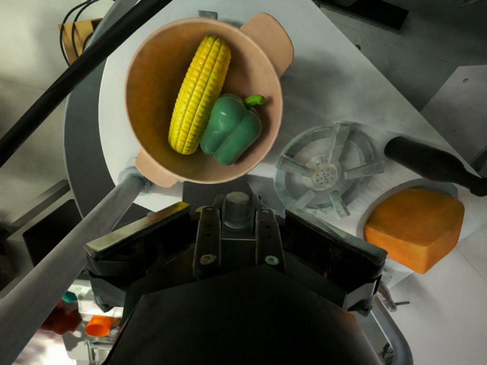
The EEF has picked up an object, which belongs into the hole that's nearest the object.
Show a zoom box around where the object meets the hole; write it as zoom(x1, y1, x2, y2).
zoom(180, 150, 280, 250)
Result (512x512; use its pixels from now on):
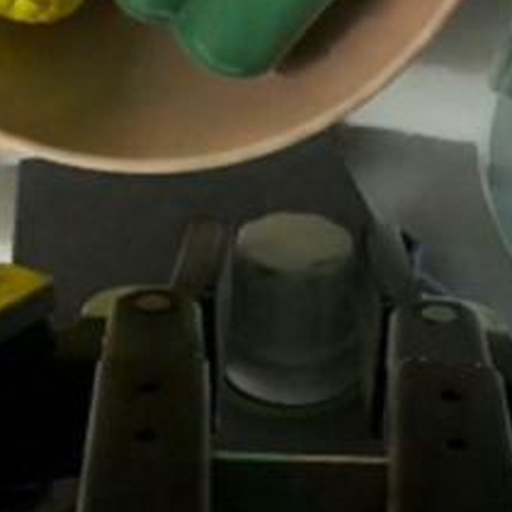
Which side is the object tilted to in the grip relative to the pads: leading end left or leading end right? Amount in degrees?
Right, 2°
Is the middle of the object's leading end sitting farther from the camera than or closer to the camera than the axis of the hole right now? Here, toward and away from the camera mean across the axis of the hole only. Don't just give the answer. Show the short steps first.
Leading end at [292, 359], hole at [293, 353]
Gap along the axis ≈ 2.4 mm
Pushed straight in, it lands at [293, 370]
Its miss has a component of 16.9 px closer to the camera
Scale that way ≈ 3.64 px/mm
Offset = 16.9 / 3.64 = 4.6 mm
Answer: Closer
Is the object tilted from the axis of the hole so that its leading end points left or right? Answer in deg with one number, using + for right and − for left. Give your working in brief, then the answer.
Leading end at [292, 359]
20 mm back along its center line: [293, 261]
If it were straight, that would be at [286, 262]
The difference has a component of 6.9 px right
At about 6.09 px/mm, that's 6.9 / 6.09 = 1.1 mm
Its back end leans asin(1.1 / 20) = 3° that way, so its leading end points left
Answer: -3
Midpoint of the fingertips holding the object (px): [292, 268]
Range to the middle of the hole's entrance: 18.7 cm
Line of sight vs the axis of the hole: 51°
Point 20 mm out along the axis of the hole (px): [287, 259]
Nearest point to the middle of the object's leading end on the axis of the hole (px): [292, 342]
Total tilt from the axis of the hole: 3°
